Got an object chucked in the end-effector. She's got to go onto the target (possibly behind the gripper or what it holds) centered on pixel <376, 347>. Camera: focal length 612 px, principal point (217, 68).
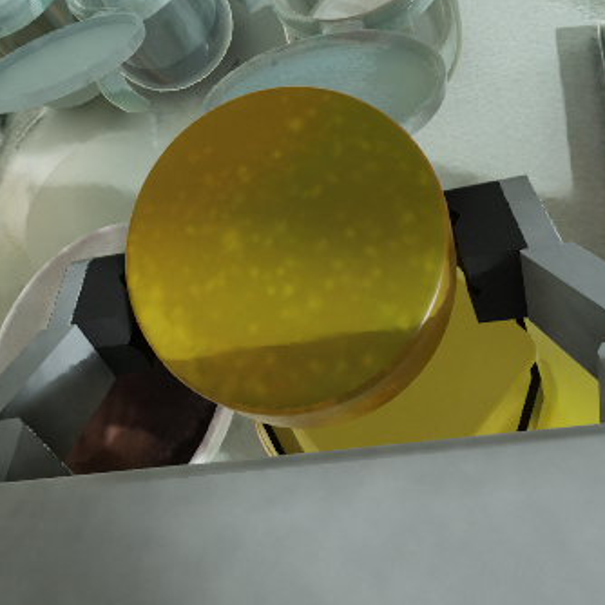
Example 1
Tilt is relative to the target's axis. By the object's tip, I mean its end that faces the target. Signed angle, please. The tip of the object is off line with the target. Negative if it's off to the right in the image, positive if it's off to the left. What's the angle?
4°

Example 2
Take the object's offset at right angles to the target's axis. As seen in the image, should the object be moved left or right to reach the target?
Right

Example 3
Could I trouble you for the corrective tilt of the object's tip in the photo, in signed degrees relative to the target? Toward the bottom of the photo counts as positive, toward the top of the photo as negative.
+4°

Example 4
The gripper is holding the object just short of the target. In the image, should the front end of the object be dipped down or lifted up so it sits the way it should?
down

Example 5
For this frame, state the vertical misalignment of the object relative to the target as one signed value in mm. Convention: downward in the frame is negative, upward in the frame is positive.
+17 mm

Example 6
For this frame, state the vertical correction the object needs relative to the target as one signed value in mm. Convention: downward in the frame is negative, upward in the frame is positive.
-17 mm

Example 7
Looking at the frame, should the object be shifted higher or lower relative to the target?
Lower
